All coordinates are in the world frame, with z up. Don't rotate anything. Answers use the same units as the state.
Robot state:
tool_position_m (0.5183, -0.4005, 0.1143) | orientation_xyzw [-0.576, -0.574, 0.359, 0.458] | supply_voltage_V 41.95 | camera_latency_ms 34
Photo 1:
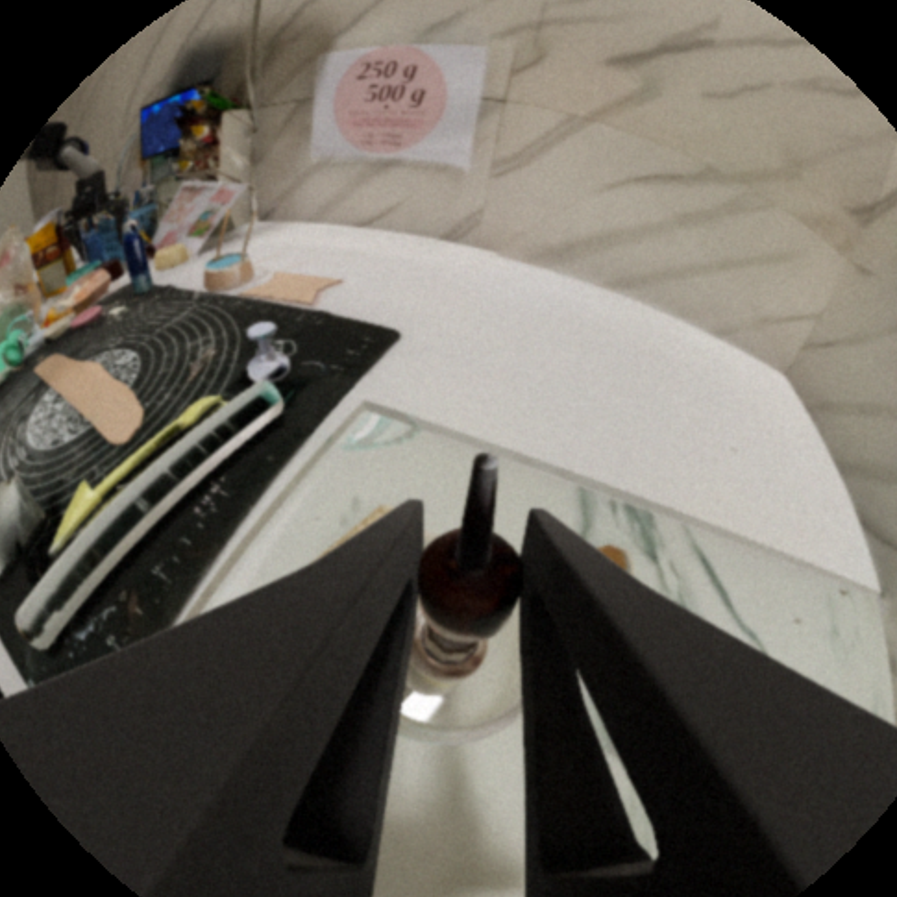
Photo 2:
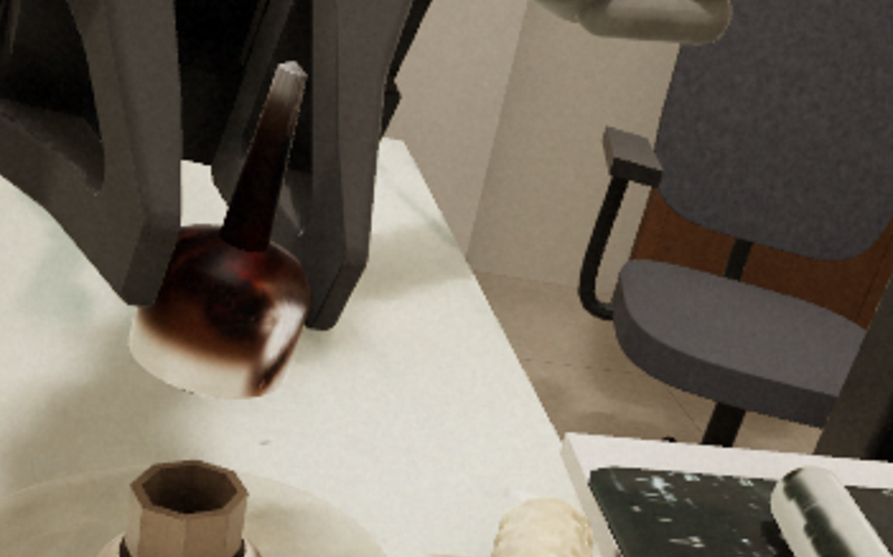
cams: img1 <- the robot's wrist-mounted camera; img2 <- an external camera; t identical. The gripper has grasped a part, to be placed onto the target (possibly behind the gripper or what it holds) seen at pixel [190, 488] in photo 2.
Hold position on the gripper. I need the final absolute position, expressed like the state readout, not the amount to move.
(0.5183, -0.4005, 0.1143)
